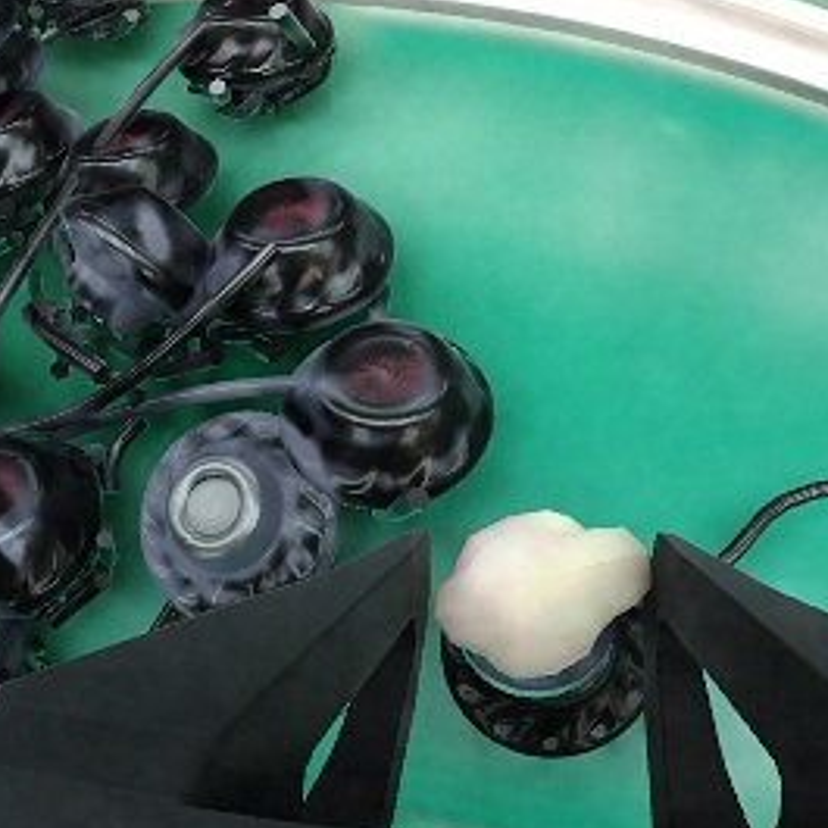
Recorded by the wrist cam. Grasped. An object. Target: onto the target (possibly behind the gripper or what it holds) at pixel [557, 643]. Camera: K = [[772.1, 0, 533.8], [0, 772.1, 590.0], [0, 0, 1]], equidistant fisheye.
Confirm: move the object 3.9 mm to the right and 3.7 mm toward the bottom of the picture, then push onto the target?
Not yet. Swing the object's back end 11 degrees toward the bottom of the picture, pivoting on its leading end. Then make that move, and slide it straight on.

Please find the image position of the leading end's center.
(535, 617)

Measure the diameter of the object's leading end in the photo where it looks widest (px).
161 px

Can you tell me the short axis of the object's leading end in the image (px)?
155 px

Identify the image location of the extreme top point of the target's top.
(557, 587)

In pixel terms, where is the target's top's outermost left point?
(500, 643)

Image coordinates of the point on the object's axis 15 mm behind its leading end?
(539, 589)

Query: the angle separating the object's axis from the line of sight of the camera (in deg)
15 degrees

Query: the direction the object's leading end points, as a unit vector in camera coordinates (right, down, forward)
[-0.03, 0.29, 0.96]

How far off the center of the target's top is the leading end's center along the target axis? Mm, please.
Hard to tell when looking along the axis: probably 4 to 18 mm. A look from the side would settle it.

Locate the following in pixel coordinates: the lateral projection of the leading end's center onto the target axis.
(560, 641)

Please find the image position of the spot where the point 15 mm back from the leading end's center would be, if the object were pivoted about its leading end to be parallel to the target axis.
(539, 609)

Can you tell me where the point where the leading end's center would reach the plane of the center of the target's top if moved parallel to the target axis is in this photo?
(533, 621)
